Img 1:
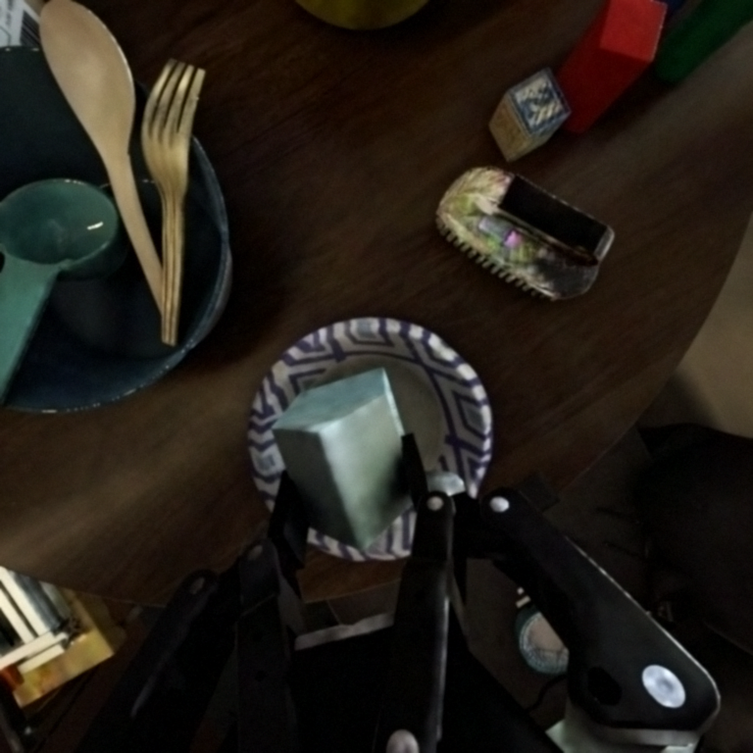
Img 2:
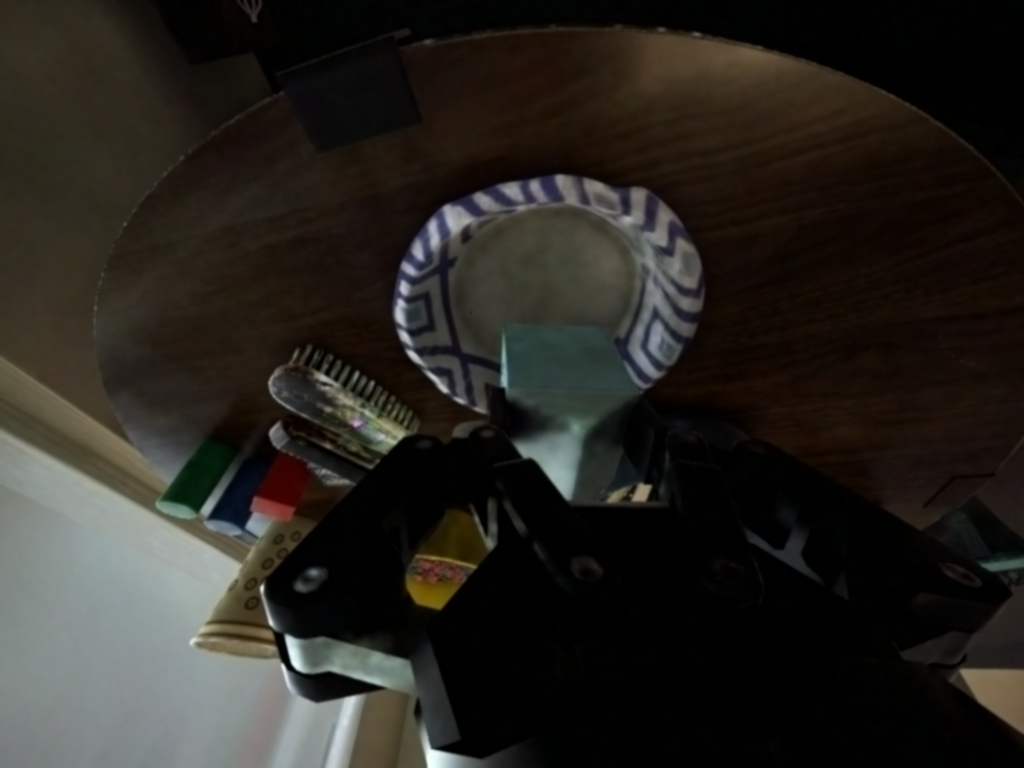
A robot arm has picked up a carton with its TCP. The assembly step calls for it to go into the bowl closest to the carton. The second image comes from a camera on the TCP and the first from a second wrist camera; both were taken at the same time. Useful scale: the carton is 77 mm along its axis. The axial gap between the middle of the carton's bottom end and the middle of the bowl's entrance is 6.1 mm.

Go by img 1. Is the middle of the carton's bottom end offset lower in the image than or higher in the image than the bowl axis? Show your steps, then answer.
Leading end at [355, 420], bowl at [372, 443]
Gap along the axis ≈ 6.1 mm
Pushed straight in, it lands at [355, 418]
Its miss has a component of 25.9 px up in the image
Scale that way ≈ 1.64 px/mm
Offset = 25.9 / 1.64 = 15.8 mm
Answer: Higher
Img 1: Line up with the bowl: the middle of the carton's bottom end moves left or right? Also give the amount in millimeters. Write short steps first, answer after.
Leading end at [355, 420], bowl at [372, 443]
Gap along the axis ≈ 6.1 mm
Pushed straight in, it lands at [355, 418]
Its miss has a component of 16.3 px left
Scale that way ≈ 1.66 px/mm
Offset = 16.3 / 1.66 = 9.8 mm
Answer: Right, 9.8 mm
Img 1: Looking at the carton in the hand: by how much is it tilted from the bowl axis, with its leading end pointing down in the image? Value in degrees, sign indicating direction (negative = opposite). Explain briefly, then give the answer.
Leading end at [355, 420]
50 mm back along its center line: [348, 460]
If it were straight, that would be at [351, 441]
The difference has a component of 19.8 px down in the image
At about 2.26 px/mm, that's 19.8 / 2.26 = 8.8 mm
Its back end leans asin(8.8 / 50) = 10° that way, so its leading end points up in the image
Answer: -10
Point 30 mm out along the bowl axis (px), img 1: [373, 458]
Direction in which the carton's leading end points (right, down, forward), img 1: [0.00, -0.23, 0.97]
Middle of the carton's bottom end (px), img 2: [549, 367]
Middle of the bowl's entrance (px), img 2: [543, 332]
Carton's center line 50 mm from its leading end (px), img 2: [563, 434]
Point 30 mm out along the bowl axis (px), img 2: [544, 373]
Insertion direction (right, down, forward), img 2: [0.05, -0.71, 0.70]
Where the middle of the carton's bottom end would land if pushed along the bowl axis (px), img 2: [549, 359]
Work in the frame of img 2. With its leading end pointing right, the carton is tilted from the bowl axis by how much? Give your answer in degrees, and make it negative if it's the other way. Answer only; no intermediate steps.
-6
